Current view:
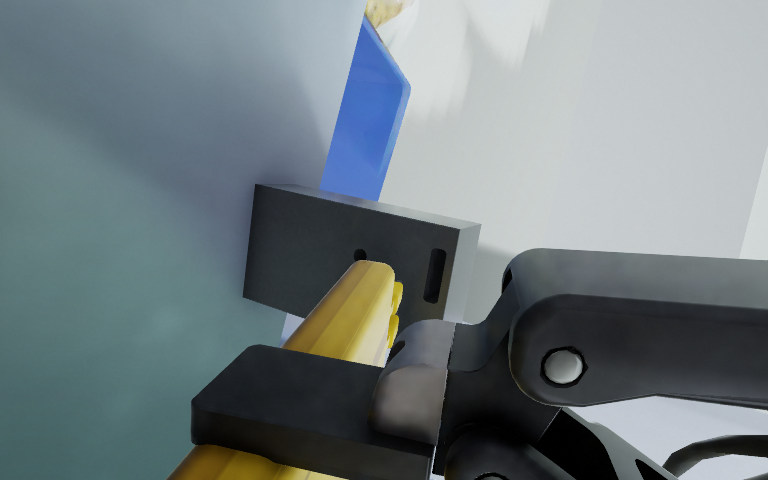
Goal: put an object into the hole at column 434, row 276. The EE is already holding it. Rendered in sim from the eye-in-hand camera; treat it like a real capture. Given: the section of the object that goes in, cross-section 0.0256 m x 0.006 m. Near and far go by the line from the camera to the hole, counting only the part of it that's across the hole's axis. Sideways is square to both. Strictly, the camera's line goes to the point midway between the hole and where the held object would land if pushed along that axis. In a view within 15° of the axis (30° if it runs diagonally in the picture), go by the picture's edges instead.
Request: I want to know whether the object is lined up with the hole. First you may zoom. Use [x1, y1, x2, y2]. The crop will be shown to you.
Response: [230, 190, 480, 440]
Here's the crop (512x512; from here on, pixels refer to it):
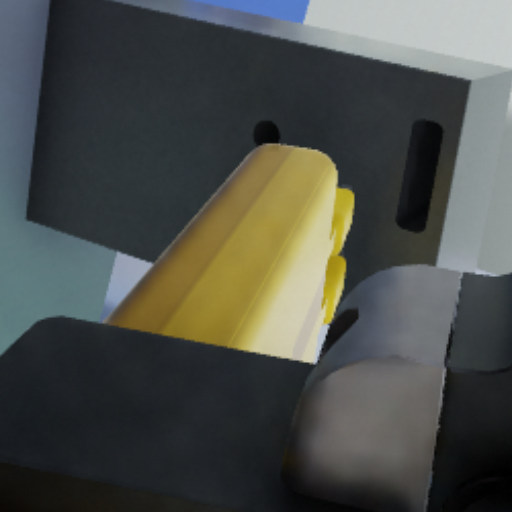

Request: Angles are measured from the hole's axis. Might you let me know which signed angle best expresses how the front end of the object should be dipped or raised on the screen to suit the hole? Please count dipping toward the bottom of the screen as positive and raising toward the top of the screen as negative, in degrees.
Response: +13°

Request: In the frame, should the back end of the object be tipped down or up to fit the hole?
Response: up

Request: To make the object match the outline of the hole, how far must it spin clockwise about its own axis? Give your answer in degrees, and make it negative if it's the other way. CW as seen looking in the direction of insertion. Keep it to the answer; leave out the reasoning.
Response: +2

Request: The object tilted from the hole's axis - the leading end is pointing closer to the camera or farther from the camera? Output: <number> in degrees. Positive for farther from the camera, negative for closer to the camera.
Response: +11

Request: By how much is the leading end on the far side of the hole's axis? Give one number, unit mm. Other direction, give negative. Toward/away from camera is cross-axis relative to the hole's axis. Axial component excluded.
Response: +19

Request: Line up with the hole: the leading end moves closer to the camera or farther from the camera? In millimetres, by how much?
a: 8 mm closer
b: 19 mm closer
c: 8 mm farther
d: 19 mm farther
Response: b
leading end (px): (341,230)
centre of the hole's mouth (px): (419,176)
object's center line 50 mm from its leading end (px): (303,319)
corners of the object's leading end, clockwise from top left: (342,184), (352,185), (340,275), (330,274)
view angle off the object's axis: 21 degrees
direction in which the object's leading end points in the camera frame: [0.17, -0.21, 0.96]
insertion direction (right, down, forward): [0.44, -0.09, 0.90]
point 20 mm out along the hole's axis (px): (388,190)
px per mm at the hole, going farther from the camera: 3.9
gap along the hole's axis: 11 mm
